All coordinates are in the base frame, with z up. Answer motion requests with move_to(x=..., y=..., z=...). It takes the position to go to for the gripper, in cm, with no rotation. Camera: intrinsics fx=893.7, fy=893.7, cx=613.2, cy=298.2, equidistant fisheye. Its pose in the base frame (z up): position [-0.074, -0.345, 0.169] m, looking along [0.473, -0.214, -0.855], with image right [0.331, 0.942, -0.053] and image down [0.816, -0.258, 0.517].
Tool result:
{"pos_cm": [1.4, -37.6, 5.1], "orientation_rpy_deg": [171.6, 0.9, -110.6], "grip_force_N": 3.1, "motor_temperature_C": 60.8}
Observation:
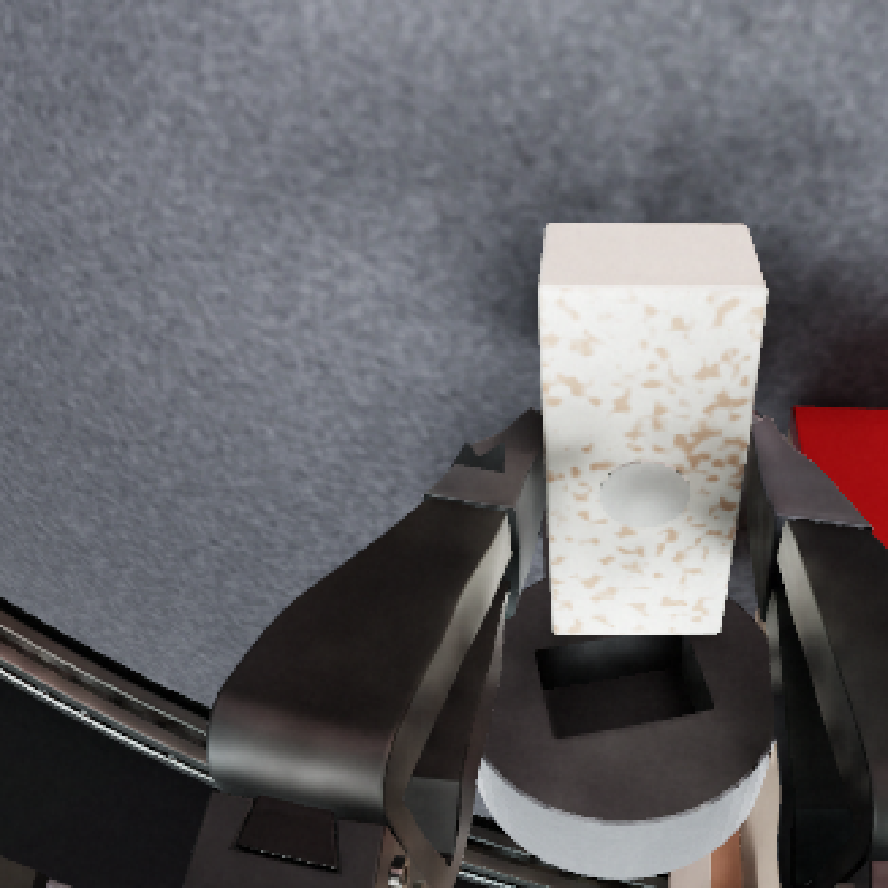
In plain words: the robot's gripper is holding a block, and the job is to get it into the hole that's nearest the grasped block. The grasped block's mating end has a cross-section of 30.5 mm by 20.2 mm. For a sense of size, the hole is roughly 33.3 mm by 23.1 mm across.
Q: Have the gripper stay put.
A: move_to(x=1.4, y=-37.6, z=5.1)
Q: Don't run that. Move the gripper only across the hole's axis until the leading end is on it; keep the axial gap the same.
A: move_to(x=1.3, y=-37.8, z=5.4)
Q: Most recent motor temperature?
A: 60.8 C
